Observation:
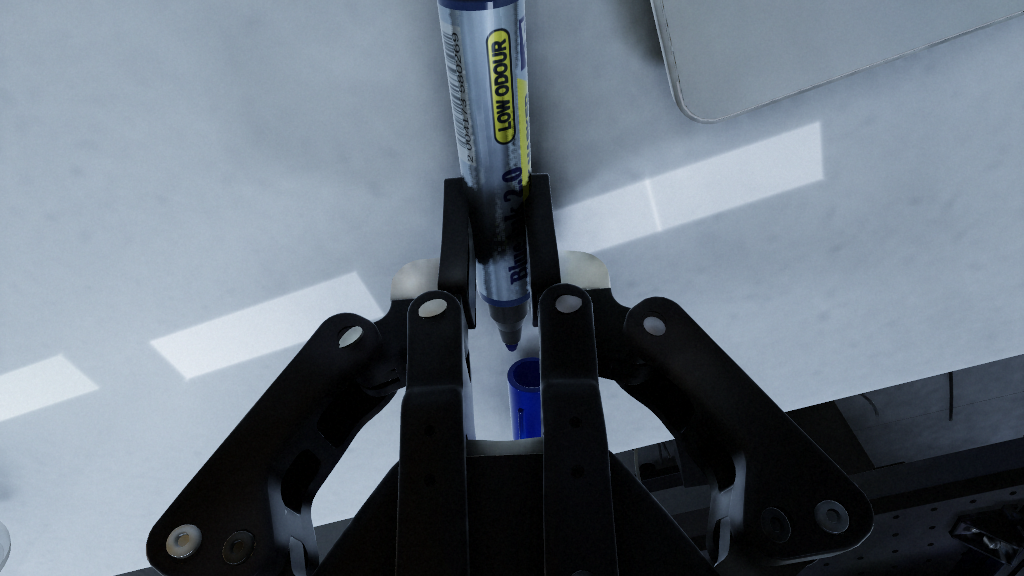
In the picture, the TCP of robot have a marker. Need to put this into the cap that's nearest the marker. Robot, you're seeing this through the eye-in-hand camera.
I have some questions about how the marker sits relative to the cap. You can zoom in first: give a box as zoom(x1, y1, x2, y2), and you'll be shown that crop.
zoom(470, 250, 600, 380)
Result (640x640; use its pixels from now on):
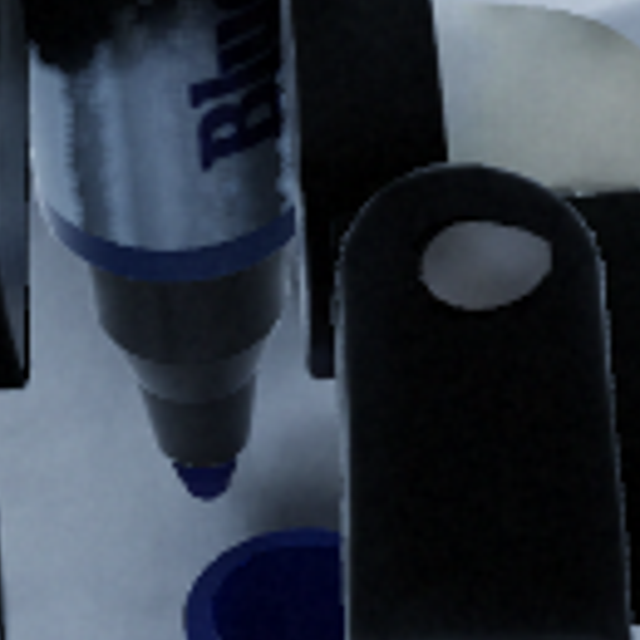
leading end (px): [208, 495]
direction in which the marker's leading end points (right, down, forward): [0.06, 0.72, 0.69]
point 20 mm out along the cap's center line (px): [298, 400]
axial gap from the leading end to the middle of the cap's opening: 9 mm
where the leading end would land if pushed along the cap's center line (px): [213, 589]
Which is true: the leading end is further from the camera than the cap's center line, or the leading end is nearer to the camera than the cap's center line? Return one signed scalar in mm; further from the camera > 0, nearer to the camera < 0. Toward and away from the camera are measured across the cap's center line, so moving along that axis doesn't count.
3
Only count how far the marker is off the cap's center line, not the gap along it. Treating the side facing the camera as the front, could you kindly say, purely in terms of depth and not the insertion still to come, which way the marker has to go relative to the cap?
Toward the front
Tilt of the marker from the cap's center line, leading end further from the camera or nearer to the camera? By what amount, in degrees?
further, 8 degrees
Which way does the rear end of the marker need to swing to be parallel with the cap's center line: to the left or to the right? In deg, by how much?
right, 1 degree
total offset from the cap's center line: 7 mm
